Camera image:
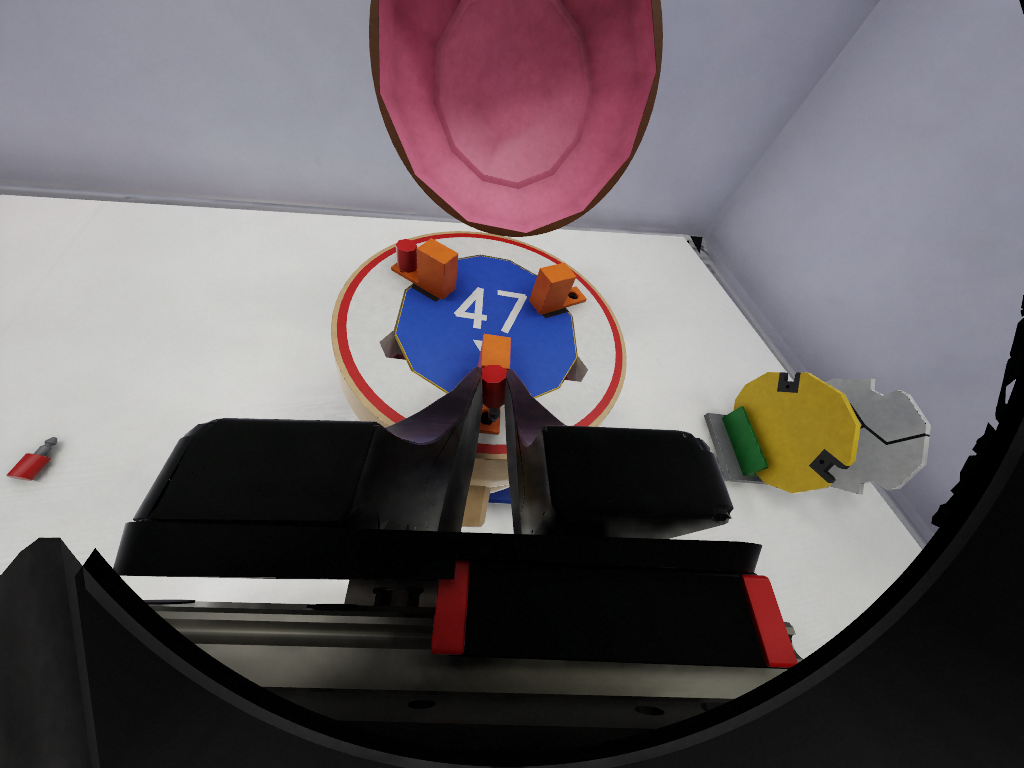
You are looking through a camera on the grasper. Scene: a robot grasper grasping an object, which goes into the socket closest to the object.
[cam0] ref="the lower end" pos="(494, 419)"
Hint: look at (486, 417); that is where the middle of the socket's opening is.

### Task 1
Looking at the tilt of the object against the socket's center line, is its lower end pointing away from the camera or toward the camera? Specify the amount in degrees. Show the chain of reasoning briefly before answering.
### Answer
Lower end at (494, 419)
30 mm back along its center line: (493, 375)
If it were straight, that would be at (505, 389)
The difference has a component of 10.9 px away from the camera
At about 1.89 px/mm, that's 10.9 / 1.89 = 5.8 mm
Its back end leans asin(5.8 / 30) = 11° that way, so its lower end points toward the camera
Answer: 11° toward
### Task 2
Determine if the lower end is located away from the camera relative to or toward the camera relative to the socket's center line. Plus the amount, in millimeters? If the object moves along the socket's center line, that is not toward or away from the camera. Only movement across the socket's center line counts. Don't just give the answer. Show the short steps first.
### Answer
Lower end at (494, 419), socket at (486, 417)
Gap along the axis ≈ 3.3 mm
Pushed straight in, it lands at (493, 422)
Its miss has a component of 3.2 px toward the camera
Scale that way ≈ 1.73 px/mm
Offset = 3.2 / 1.73 = 1.8 mm
Answer: 1.8 mm toward
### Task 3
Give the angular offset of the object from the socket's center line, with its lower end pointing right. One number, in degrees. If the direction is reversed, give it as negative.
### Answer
13
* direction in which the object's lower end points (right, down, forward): [-0.03, 0.73, 0.68]
